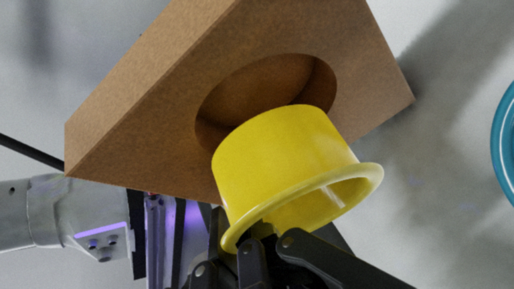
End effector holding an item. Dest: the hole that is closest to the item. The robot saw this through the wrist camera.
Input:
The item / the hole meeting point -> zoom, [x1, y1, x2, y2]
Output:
[140, 20, 380, 260]
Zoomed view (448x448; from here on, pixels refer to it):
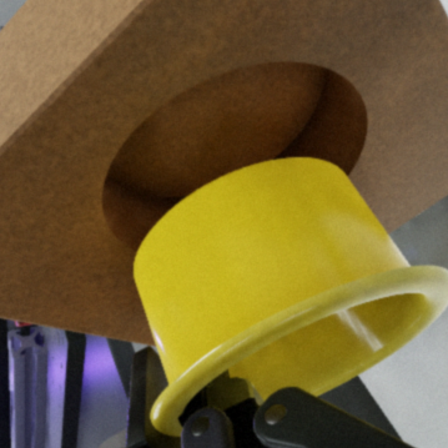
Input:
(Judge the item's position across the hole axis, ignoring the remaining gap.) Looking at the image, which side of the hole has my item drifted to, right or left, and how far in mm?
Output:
Left, 6.2 mm
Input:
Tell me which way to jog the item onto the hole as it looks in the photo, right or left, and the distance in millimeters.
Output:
Right, 6.2 millimeters
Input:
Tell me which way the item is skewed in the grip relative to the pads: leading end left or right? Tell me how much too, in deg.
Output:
2° left
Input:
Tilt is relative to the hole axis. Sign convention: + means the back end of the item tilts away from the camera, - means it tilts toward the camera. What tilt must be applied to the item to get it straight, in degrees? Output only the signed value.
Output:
-4
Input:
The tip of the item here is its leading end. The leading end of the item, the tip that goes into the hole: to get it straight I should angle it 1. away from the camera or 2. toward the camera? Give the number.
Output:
1
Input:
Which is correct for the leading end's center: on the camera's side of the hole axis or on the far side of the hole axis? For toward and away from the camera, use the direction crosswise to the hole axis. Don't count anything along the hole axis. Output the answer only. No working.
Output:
far side
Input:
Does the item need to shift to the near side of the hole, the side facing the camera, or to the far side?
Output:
near
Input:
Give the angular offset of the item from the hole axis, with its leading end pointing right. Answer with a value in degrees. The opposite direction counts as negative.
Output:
-2
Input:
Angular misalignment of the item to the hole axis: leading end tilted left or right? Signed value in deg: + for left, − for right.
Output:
2
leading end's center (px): (241, 231)
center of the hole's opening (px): (240, 178)
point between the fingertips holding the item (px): (180, 358)
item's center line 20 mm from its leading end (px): (269, 286)
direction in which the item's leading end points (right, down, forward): [-0.38, -0.79, 0.48]
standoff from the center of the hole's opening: 4.0 mm
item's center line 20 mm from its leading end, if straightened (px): (266, 286)
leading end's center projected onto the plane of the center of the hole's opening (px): (236, 221)
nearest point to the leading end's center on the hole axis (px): (245, 188)
